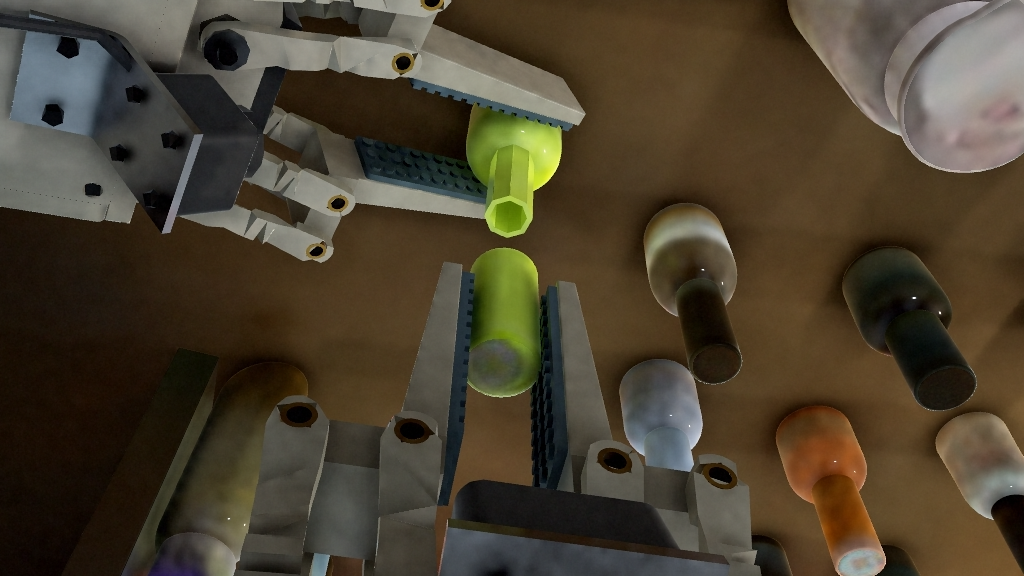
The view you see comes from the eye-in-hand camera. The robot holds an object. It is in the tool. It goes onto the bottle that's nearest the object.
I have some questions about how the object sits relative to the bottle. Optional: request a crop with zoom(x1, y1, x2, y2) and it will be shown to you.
zoom(390, 150, 620, 380)
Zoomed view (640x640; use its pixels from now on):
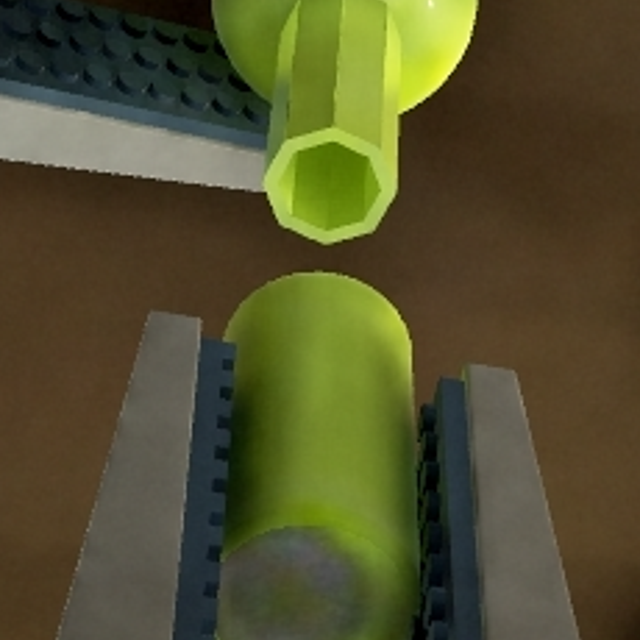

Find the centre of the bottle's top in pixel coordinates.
(329, 186)

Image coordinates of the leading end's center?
(316, 349)

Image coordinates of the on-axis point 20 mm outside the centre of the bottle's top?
(322, 293)

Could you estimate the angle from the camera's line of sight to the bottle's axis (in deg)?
29 degrees

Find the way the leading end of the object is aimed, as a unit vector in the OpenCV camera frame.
[0.01, -0.54, 0.84]

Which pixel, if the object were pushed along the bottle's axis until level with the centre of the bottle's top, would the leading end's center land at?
(326, 202)

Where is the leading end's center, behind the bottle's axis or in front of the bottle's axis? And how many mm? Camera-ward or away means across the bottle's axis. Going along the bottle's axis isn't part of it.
Behind, 2 mm

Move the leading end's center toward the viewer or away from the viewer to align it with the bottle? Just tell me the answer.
Toward

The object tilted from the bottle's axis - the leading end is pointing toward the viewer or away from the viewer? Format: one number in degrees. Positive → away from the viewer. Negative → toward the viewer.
0

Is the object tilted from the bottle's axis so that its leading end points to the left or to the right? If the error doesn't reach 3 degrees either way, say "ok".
ok
